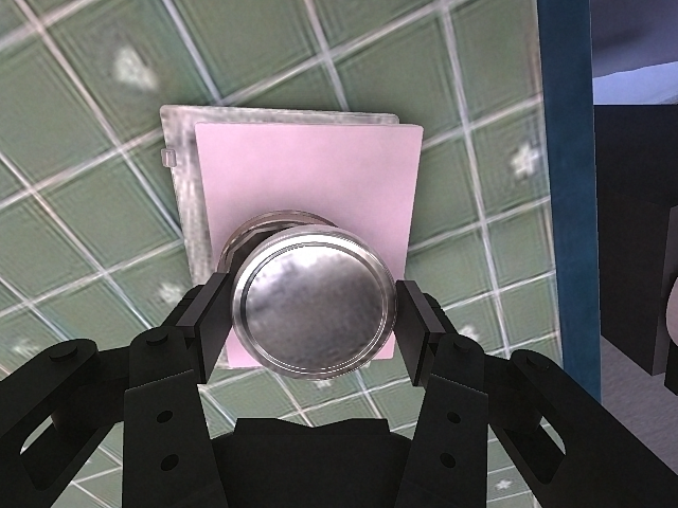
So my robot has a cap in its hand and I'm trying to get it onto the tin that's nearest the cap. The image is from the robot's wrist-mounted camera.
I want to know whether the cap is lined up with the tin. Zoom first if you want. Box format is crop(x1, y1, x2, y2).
crop(130, 80, 480, 430)
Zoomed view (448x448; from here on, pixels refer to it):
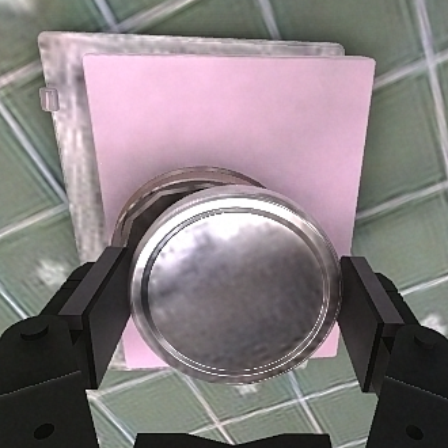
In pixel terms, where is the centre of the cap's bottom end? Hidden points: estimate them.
(237, 284)
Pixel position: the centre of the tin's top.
(205, 266)
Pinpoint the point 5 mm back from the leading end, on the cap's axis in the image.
(237, 291)
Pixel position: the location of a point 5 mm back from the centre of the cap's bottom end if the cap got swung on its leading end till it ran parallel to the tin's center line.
(237, 293)
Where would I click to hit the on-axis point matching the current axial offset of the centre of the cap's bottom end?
(203, 280)
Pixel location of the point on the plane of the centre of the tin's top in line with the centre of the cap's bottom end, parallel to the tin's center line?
(237, 270)
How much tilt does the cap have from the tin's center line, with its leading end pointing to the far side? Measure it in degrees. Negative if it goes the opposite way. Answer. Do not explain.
9
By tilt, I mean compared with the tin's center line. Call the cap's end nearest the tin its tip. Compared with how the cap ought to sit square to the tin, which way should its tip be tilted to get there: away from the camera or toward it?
Toward it
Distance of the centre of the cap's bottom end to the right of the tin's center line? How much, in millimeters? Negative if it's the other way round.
11
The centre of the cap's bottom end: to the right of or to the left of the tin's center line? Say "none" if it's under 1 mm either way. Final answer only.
Right
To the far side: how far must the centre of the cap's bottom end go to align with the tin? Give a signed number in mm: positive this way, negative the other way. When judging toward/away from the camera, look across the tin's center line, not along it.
-1
